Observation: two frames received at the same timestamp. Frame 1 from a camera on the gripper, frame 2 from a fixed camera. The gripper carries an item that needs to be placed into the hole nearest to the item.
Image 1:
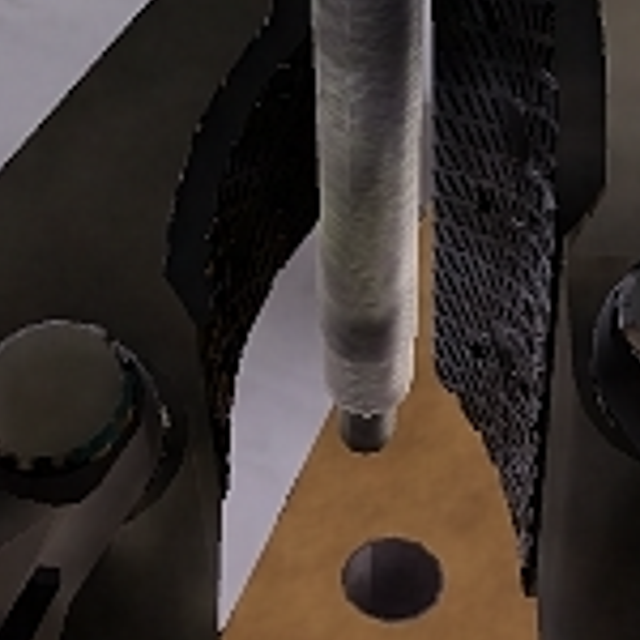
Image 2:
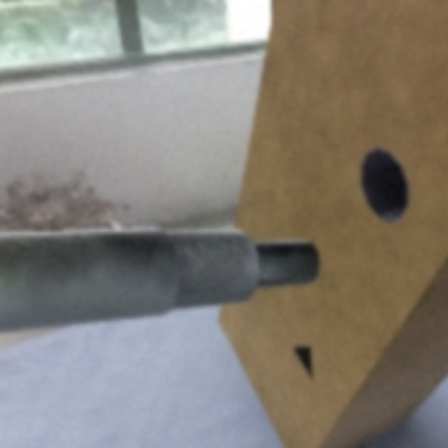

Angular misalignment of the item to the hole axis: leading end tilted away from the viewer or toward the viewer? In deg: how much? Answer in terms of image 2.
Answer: away, 11 degrees

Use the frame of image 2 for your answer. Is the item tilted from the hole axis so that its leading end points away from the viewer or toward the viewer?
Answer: away

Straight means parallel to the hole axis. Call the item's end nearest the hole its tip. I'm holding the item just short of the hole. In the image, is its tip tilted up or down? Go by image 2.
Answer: Down

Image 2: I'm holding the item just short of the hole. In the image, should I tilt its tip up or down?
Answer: Up

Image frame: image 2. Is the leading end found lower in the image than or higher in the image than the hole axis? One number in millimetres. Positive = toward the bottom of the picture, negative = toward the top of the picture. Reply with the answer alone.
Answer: 6.9

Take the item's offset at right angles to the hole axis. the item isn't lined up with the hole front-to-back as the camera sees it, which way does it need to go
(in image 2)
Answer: forward, toward the camera

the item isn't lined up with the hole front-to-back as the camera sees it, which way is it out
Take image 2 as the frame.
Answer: back, away from the camera
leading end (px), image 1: [365, 427]
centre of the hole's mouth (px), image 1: [392, 578]
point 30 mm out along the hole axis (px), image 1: [397, 358]
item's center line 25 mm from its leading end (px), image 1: [369, 294]
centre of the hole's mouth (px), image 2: [383, 185]
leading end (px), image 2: [306, 262]
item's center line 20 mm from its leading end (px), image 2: [166, 270]
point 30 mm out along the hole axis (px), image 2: [187, 243]
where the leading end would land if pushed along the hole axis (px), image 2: [391, 233]
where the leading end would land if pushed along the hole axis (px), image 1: [364, 530]
